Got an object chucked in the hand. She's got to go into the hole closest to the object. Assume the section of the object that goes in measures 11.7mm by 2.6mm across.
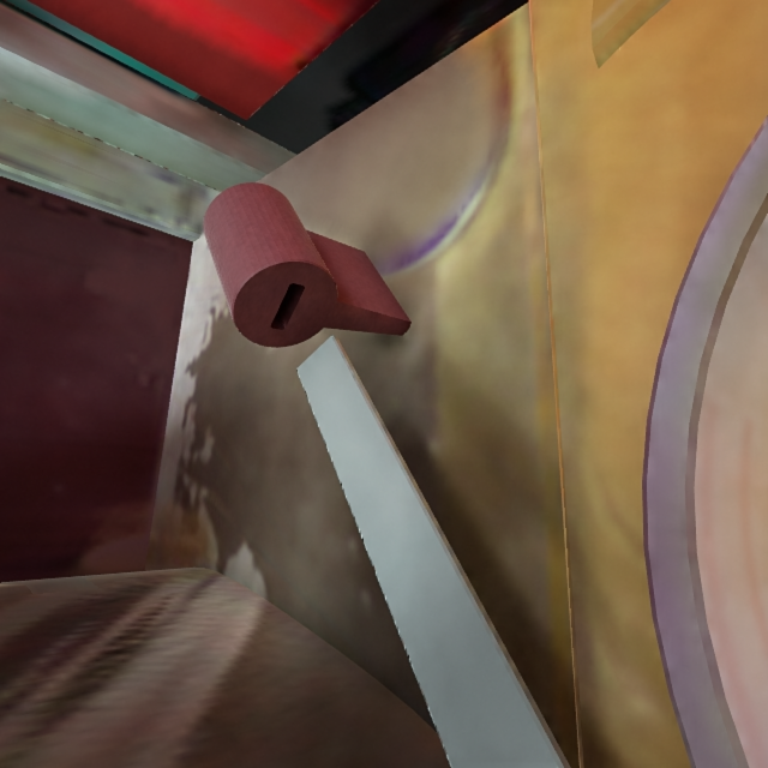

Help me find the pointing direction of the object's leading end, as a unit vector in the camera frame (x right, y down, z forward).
[-0.34, -0.57, 0.75]

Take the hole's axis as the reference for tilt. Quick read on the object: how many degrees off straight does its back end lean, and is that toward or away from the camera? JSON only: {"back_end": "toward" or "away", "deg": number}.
{"back_end": "toward", "deg": 11}

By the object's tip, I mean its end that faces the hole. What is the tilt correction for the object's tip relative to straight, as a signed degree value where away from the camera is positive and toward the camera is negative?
-11°

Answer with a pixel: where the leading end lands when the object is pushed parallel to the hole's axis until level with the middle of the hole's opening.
(303, 324)

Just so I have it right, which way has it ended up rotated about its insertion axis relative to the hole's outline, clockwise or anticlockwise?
Clockwise

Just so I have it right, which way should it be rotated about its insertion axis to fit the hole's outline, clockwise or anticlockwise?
Anticlockwise

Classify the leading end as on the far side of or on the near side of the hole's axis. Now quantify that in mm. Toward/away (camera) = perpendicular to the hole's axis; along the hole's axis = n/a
Far side, 6.9 mm

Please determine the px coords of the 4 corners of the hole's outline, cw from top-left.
(290, 282), (305, 286), (284, 330), (269, 327)

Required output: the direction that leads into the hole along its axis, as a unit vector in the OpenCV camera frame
[-0.39, -0.70, 0.60]

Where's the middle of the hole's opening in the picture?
(287, 307)

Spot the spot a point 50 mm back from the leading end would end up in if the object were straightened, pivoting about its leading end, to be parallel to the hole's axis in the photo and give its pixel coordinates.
(409, 553)

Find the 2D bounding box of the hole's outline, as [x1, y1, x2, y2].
[269, 282, 305, 330]

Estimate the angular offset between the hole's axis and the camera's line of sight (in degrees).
41 degrees

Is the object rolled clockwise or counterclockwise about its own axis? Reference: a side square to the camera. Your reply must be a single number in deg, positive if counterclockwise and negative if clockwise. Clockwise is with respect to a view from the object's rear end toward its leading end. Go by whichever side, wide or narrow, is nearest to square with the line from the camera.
+23

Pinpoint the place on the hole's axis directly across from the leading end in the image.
(301, 337)

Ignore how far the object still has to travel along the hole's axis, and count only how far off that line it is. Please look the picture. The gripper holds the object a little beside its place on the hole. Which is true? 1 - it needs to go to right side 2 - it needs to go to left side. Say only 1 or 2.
2

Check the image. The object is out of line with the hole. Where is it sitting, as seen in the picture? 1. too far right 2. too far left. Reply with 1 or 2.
1

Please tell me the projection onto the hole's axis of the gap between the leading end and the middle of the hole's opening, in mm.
10.6 mm
